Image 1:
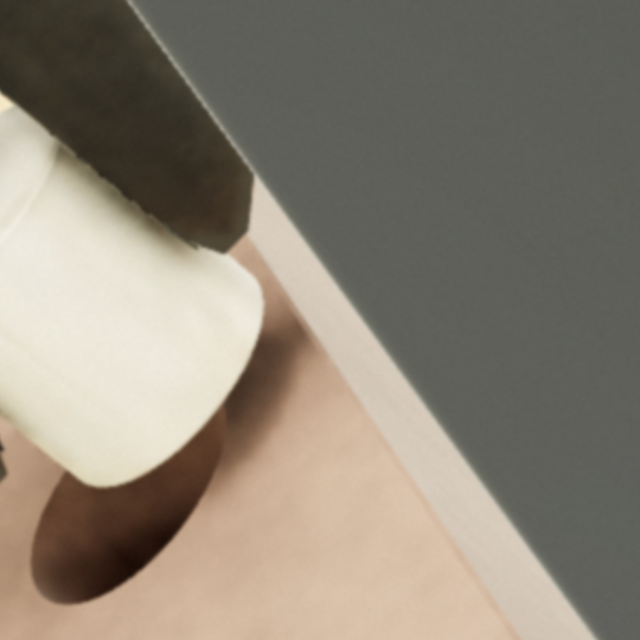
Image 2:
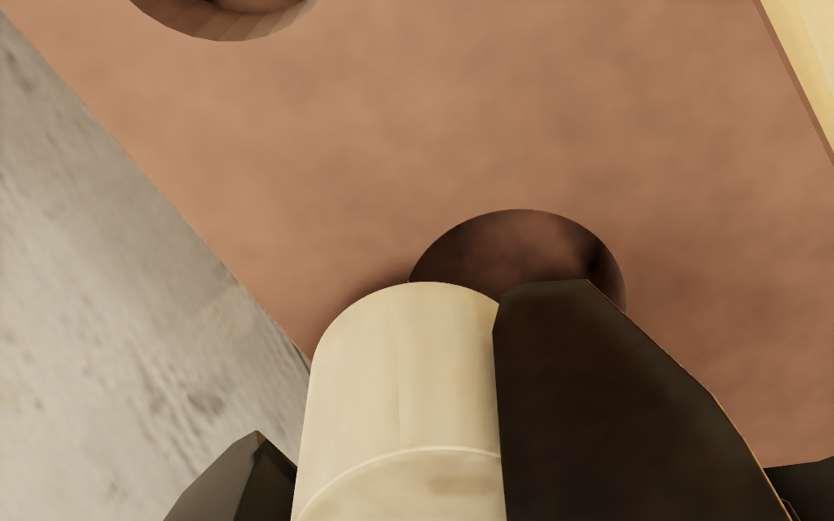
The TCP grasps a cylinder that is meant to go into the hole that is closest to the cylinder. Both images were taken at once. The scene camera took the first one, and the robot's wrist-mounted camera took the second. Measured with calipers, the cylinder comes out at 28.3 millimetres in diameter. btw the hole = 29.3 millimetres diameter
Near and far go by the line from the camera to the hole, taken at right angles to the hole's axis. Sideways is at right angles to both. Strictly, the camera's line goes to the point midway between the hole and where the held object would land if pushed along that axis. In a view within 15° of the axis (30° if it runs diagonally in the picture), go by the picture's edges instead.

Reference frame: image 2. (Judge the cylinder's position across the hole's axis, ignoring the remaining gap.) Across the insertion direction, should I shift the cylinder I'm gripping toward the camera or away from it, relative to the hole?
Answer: I should shift it toward the camera.

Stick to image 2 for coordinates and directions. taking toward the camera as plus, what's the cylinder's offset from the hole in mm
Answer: -3.9 mm

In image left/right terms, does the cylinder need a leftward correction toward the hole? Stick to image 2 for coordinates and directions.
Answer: No

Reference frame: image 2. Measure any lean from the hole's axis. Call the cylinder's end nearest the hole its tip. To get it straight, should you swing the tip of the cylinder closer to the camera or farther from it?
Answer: farther
